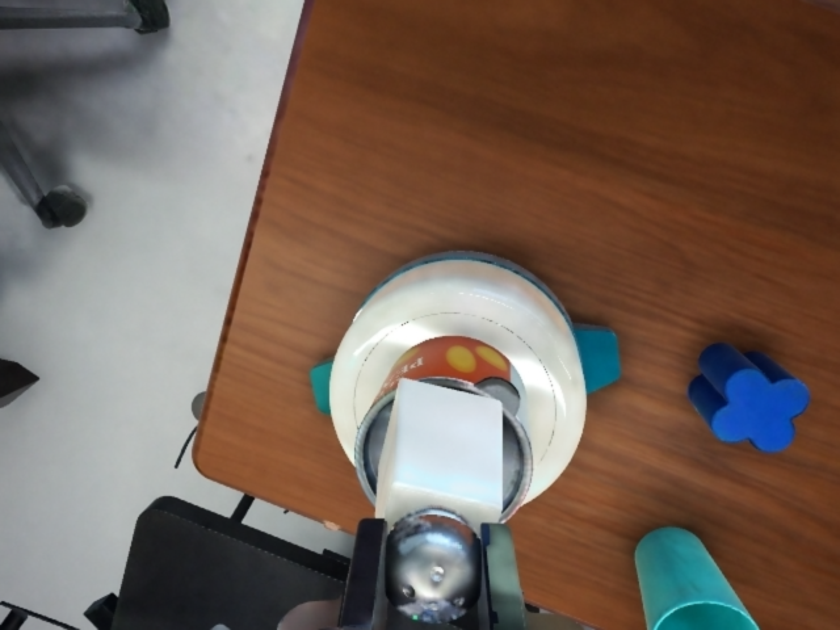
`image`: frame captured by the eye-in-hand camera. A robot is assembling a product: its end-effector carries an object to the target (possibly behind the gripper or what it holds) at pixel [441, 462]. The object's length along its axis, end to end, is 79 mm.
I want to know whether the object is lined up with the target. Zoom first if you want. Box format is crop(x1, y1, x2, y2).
crop(200, 200, 630, 630)
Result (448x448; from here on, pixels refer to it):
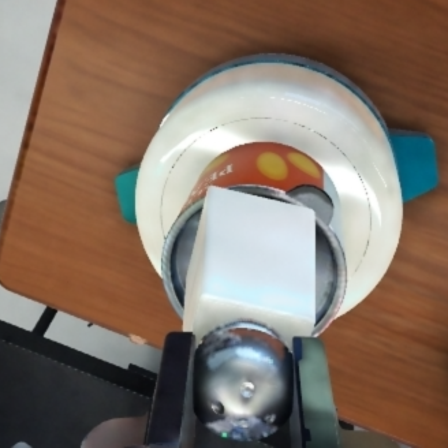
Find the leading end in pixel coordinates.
(249, 243)
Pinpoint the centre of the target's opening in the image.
(252, 274)
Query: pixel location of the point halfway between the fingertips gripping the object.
(242, 370)
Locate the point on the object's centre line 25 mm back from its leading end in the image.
(247, 282)
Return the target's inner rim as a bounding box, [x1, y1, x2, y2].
[170, 196, 335, 347]
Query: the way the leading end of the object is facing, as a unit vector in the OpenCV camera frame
[0.05, -0.27, 0.96]
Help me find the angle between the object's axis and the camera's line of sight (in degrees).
27
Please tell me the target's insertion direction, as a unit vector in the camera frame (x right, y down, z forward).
[0.14, -0.25, 0.96]
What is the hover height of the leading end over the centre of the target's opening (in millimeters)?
7.1
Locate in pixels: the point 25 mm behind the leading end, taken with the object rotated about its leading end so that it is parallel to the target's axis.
(240, 281)
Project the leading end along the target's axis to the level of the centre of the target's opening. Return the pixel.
(251, 234)
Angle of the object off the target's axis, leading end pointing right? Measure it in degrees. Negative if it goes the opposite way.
-5
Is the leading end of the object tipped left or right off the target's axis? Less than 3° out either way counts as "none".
left
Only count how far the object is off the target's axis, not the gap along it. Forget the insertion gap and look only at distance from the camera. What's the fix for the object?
Move it away from the camera.
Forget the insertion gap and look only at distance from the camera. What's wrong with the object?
Too close to the camera.
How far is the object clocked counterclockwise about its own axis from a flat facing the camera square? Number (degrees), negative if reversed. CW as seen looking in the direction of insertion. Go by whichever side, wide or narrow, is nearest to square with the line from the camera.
-11
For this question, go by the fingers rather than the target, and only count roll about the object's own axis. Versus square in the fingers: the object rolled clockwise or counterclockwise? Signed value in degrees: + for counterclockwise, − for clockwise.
-12
